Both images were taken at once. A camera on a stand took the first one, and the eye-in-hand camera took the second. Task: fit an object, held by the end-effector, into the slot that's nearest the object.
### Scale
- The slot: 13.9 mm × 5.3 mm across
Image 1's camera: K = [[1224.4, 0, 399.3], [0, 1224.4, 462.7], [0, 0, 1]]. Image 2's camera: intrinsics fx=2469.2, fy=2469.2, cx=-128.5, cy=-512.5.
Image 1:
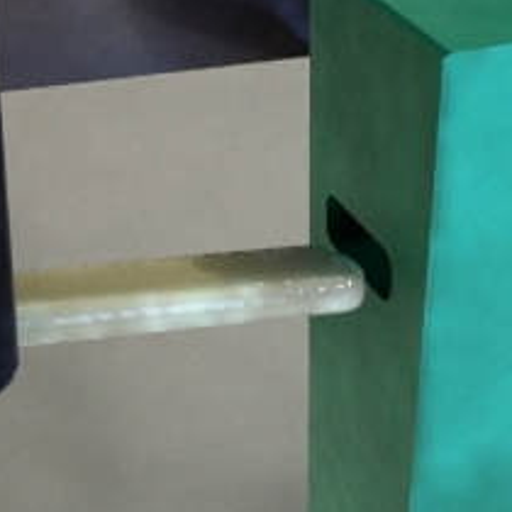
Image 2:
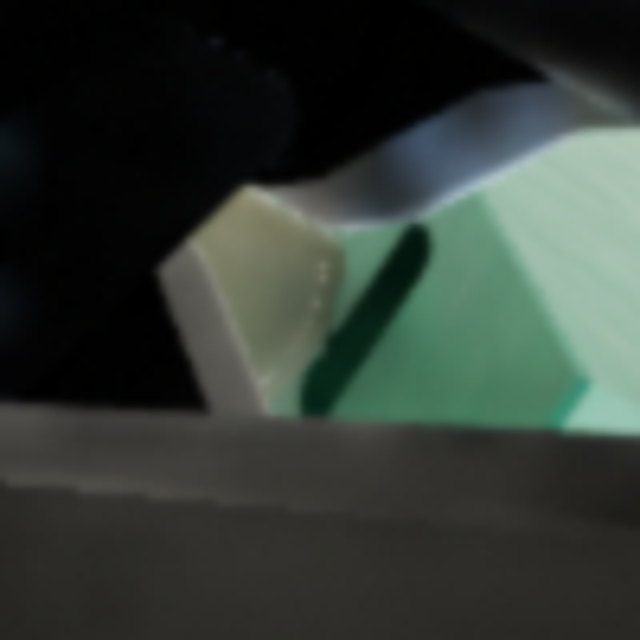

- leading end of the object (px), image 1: x=355, y=273
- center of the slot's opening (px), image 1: x=357, y=247
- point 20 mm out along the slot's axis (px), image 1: x=150, y=292
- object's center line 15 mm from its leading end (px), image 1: x=199, y=289
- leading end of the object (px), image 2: x=320, y=338
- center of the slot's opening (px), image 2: x=364, y=324
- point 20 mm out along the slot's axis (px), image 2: x=77, y=162
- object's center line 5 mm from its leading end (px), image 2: x=253, y=300
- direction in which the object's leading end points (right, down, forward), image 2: [0.83, 0.52, 0.20]
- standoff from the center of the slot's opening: 0.13 cm
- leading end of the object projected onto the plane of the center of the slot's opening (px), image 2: x=338, y=348
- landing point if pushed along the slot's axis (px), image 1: x=368, y=270

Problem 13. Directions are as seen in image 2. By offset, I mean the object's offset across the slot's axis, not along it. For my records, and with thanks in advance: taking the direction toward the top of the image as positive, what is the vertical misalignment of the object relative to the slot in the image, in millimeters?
-2.0 mm

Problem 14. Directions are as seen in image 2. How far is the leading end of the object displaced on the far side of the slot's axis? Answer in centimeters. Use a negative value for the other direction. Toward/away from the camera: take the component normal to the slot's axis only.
0.19

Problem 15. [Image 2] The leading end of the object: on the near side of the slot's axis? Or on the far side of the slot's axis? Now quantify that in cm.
0.19 cm to the far side

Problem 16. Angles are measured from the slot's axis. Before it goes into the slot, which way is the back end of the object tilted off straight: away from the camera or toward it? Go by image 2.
The back end is tilted 6.6° toward the camera.

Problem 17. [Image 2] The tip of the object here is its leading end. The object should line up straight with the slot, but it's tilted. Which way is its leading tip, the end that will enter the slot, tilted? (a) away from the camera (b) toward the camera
a

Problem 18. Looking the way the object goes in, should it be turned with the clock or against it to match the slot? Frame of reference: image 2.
With it

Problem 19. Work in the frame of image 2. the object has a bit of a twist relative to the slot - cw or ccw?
ccw

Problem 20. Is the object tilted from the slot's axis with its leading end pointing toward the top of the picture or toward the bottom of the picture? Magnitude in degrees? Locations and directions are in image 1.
6.4° down

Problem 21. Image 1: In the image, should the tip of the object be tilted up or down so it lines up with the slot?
up

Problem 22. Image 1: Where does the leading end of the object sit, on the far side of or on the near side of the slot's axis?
near side

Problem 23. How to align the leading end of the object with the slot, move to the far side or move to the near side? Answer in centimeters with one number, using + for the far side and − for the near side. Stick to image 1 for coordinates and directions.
0.14
